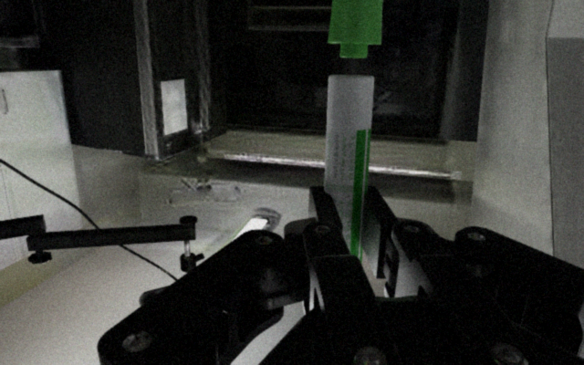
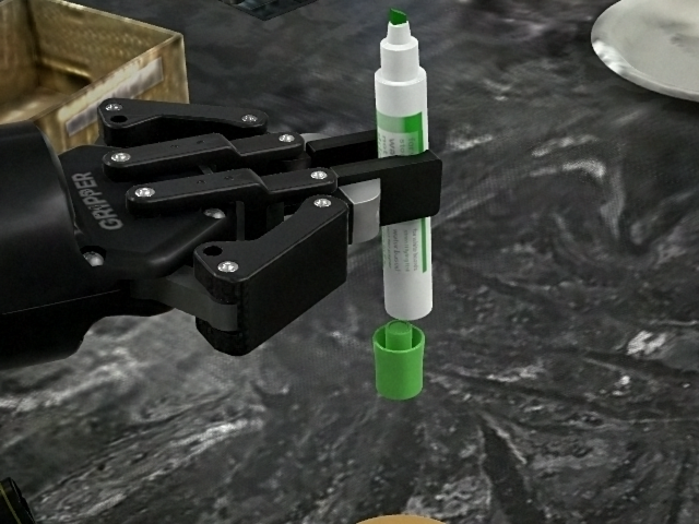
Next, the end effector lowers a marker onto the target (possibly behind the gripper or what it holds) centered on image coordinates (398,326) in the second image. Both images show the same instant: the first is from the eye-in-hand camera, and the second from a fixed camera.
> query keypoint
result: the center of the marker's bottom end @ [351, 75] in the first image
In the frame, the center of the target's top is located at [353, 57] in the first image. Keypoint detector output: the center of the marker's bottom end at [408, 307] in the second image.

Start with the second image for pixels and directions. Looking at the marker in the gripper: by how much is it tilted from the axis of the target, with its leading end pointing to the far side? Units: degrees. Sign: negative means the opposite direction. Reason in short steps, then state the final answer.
Leading end at [408, 307]
50 mm back along its center line: [404, 186]
If it were straight, that would be at [407, 187]
The difference has a component of 0.5 px to the far side
At about 1.48 px/mm, that's 0.5 / 1.48 = 0.3 mm
Its rear end leans asin(0.3 / 50) = 0° that way
Final answer: 0
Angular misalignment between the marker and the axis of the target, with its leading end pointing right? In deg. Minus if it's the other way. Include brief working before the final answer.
Leading end at [408, 307]
50 mm back along its center line: [404, 186]
If it were straight, that would be at [407, 187]
The difference has a component of 2.9 px left
At about 2.94 px/mm, that's 2.9 / 2.94 = 1.0 mm
Its rear end leans asin(1.0 / 50) = 1° that way, so its leading end points right
Final answer: +1
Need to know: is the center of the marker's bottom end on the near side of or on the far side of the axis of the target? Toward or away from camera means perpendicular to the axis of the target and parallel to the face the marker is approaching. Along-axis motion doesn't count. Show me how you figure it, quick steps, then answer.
The second image: leading end at [408, 307], target at [398, 326]
The first image: leading end at [351, 75], target at [353, 57]
Let g be the gap along the axis, d the offset away from the second image's camera, and s the offset to the right in the second image
s ≈ 3.8 mm
In the second image it looks 6.5 mm out along the axis: 0.82 g + 0.58 d = 6.5
In the first image it looks -0.3 mm across the axis (right is positive): 0.81 d - 0.59 s = -0.3
Solving: g = 6.2 mm, d = 2.4 mm
Final answer: Far side
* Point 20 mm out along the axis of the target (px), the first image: [349, 114]
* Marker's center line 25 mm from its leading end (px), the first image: [347, 141]
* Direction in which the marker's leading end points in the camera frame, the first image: [0.01, -0.96, -0.29]
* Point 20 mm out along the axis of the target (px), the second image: [397, 280]
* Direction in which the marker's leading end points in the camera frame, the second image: [0.05, 0.84, 0.54]
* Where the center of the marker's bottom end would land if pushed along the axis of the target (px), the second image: [409, 322]
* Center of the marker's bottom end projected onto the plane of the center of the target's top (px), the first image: [352, 57]
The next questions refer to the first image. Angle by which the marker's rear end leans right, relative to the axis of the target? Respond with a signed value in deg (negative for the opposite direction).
+1
